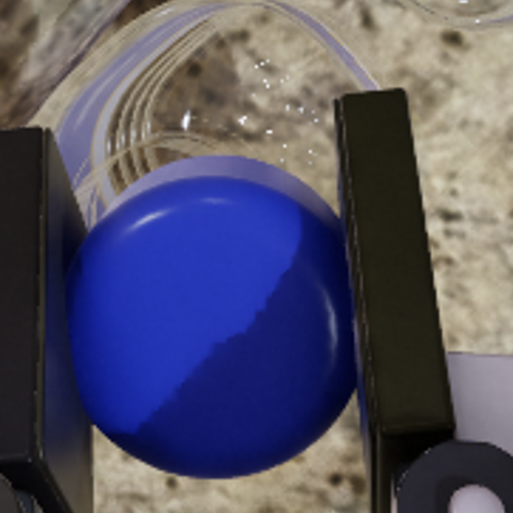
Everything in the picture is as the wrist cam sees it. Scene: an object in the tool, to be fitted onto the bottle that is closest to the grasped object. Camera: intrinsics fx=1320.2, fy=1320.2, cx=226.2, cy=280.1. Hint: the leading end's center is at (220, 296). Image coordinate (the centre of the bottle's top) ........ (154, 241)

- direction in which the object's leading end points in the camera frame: [0.05, -0.20, 0.98]
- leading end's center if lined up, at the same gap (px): (100, 287)
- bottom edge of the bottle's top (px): (155, 334)
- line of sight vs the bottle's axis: 14.8°
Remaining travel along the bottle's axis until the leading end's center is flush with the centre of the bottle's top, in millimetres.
Hard to tell from nearly end-on: probably 18 to 37 mm. A side view would help.
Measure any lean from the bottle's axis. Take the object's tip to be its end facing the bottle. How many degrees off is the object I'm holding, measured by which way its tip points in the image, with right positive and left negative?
-5.5°
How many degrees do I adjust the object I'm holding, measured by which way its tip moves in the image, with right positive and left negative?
5.5°
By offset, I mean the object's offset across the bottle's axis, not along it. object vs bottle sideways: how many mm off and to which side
13.5 mm, right
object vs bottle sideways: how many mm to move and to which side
13.5 mm, left
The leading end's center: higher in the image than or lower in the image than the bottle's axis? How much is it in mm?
lower, 0.5 mm
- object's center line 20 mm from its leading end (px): (209, 340)
